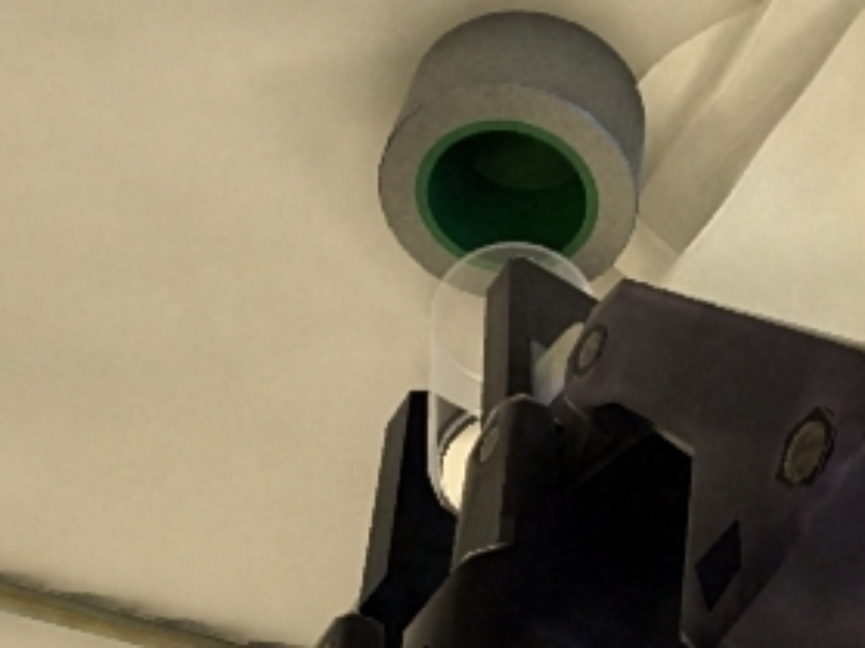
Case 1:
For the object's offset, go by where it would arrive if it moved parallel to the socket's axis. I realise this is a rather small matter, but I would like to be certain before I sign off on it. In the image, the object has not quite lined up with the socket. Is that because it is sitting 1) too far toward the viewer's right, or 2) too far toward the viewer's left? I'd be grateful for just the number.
1
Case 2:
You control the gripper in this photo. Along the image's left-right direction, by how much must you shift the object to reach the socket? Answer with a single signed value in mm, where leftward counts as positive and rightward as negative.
+5 mm
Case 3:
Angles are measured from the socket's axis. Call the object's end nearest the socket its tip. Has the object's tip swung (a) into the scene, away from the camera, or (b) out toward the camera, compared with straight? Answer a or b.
a
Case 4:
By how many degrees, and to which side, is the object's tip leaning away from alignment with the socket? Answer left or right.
5.9 degrees, left
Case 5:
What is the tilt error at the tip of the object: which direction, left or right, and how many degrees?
Left, 5.9°
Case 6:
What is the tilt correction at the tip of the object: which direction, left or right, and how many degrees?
Right, 5.9°
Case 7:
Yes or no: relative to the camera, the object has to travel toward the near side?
Yes
